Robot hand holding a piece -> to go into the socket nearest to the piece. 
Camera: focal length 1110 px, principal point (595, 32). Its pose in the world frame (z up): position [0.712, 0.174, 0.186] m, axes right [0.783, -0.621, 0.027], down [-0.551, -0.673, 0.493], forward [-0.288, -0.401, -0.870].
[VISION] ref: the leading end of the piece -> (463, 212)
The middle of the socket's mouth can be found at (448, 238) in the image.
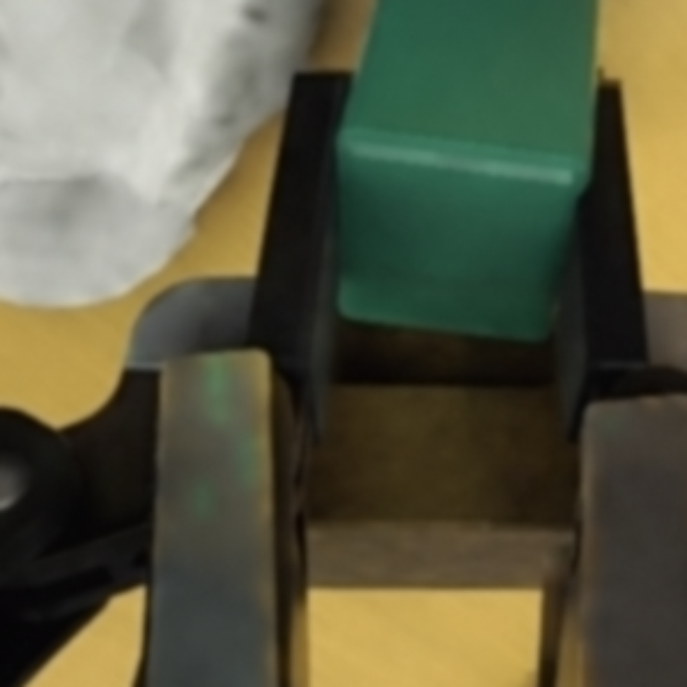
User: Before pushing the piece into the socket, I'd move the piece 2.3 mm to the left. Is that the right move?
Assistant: Not yet. Tilt the piece's tail end 6 degrees to the left and 4 degrees toward the viewer, pivoting on its leading end. Turn it 4 degrees anticlockwise, as seen from its tail end. Then make that move, and guide it straight in.

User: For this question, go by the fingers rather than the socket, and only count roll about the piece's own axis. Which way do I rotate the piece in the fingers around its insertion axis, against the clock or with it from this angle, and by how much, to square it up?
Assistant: Against the clock, 6°

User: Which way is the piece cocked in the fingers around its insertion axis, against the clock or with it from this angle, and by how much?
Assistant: With the clock, 6°

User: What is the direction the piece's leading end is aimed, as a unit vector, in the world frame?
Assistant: [-0.71, -0.66, -0.25]

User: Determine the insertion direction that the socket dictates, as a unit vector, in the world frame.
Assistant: [-0.63, -0.70, -0.33]
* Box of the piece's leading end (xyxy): [336, 98, 567, 348]
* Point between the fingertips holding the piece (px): (461, 121)
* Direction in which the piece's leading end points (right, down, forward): [-0.16, 0.71, 0.68]
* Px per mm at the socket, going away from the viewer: 5.8
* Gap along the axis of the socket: 4.7 mm
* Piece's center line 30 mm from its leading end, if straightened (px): (458, 86)
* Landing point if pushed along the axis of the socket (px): (463, 229)
